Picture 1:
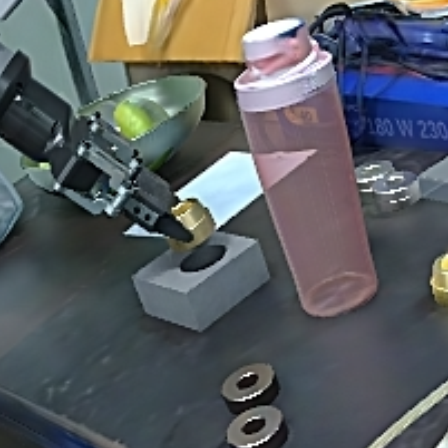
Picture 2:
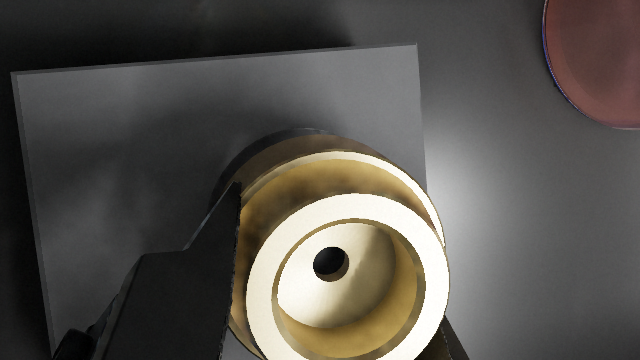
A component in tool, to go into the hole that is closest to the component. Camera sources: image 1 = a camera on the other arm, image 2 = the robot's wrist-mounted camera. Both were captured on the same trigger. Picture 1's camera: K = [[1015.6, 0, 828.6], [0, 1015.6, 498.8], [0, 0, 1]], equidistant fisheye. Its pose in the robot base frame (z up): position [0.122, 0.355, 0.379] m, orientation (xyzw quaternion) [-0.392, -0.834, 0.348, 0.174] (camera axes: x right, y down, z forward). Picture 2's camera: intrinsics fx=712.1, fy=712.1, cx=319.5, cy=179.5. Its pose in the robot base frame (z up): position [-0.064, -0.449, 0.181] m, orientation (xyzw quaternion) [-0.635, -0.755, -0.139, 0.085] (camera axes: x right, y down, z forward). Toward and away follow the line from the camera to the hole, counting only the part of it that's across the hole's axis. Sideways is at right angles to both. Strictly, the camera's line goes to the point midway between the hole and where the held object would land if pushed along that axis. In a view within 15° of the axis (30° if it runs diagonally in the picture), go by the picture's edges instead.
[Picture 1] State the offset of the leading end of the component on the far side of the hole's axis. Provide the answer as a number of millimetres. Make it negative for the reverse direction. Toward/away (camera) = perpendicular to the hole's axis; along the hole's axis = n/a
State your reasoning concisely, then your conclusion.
Picture 1: leading end at [194, 237], hole at [202, 258]
Picture 2: leading end at [315, 239], hole at [302, 225]
Let g be the gap along the axis, d the offset away from picture 1's camera, and s the offset to the right in picture 1
s ≈ -0.8 mm
In picture 1 it looks 18.0 mm out along the axis: 0.92 g + 0.4 d = 18.0
In picture 2 it looks 3.5 mm out along the axis: 0.33 g - 0.94 d - 0.13 s = 3.5
Solving: g = 18.3 mm, d = 2.8 mm
So: 2.8
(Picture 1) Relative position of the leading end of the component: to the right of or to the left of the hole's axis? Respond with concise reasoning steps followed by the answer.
Leading end at [194, 237], hole at [202, 258]
Gap along the axis ≈ 18.4 mm
Pushed straight in, it lands at [201, 257]
Its miss has a component of 1.0 px to the left
Scale that way ≈ 1.24 px/mm
Offset = 1.0 / 1.24 = 0.8 mm
So: left
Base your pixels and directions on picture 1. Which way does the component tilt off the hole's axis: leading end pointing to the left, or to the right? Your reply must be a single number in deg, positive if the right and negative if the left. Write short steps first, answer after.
Leading end at [194, 237]
20 mm back along its center line: [183, 216]
If it were straight, that would be at [187, 215]
The difference has a component of 4.0 px to the left
At about 1.27 px/mm, that's 4.0 / 1.27 = 3.1 mm
Its back end leans asin(3.1 / 20) = 9° that way, so its leading end points to the right
So: 9
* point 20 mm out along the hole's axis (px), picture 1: [195, 236]
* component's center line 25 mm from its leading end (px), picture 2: [347, 289]
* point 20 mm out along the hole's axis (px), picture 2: [332, 242]
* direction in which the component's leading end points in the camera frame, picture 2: [-0.20, -0.23, 0.95]
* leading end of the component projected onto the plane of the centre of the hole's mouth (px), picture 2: [289, 224]
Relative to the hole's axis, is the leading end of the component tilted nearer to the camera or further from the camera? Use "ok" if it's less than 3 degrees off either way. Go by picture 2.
ok
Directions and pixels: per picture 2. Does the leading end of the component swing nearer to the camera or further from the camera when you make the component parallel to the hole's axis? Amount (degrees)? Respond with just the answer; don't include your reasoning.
nearer, 1 degree
